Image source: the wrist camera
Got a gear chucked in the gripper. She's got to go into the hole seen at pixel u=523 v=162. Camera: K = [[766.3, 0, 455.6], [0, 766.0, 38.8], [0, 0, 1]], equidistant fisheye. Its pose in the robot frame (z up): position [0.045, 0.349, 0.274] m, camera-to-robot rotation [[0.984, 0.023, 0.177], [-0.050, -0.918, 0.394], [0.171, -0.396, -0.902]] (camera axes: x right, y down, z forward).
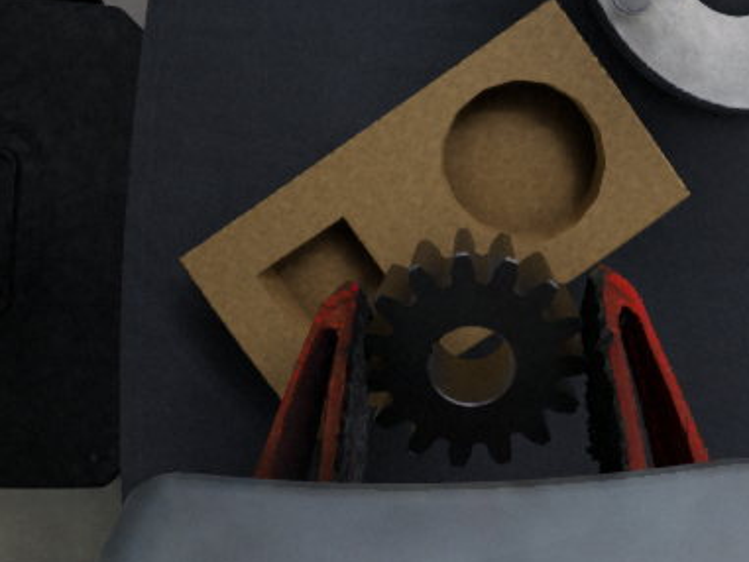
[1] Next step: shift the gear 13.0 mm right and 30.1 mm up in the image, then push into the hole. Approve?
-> Yes. It's already straight, so go ahead.
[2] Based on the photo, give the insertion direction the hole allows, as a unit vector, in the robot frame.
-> [0.21, 0.34, -0.92]
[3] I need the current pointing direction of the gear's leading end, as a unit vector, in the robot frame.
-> [0.20, 0.33, -0.92]
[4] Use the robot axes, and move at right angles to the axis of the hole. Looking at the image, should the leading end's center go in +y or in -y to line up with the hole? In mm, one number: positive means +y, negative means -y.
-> 27.5
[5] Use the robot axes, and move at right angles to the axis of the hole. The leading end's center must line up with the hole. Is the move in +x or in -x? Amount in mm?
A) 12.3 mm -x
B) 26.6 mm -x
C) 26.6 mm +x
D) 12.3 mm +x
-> D
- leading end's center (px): (471, 325)
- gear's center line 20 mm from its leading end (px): (471, 357)
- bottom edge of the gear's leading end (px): (471, 416)
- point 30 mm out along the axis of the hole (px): (531, 176)
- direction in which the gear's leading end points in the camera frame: [0.02, 0.07, 1.00]
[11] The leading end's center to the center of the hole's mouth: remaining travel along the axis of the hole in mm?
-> Unclear from nearly end-on: probably 28 to 49 mm. A look from the side would settle it.
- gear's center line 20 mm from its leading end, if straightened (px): (470, 358)
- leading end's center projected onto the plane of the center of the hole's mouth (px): (473, 274)
